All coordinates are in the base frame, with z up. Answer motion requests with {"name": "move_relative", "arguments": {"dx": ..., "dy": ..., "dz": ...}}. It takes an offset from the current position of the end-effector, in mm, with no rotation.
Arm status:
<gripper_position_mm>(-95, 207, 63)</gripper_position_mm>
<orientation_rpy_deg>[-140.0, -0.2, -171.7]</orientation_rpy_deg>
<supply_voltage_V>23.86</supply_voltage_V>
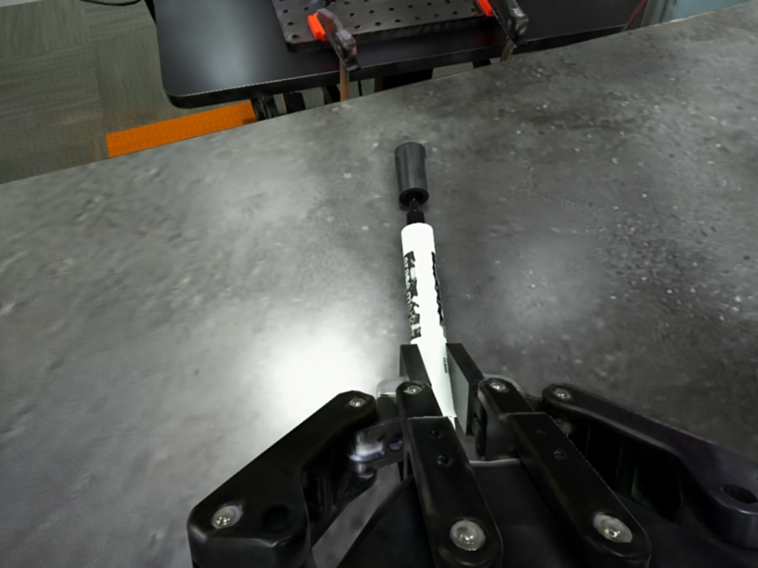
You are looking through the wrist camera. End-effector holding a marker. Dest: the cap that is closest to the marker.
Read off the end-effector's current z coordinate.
63 mm

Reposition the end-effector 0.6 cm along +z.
{"name": "move_relative", "arguments": {"dx": 0, "dy": 0, "dz": 6}}

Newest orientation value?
[-140.0, -0.2, -171.7]
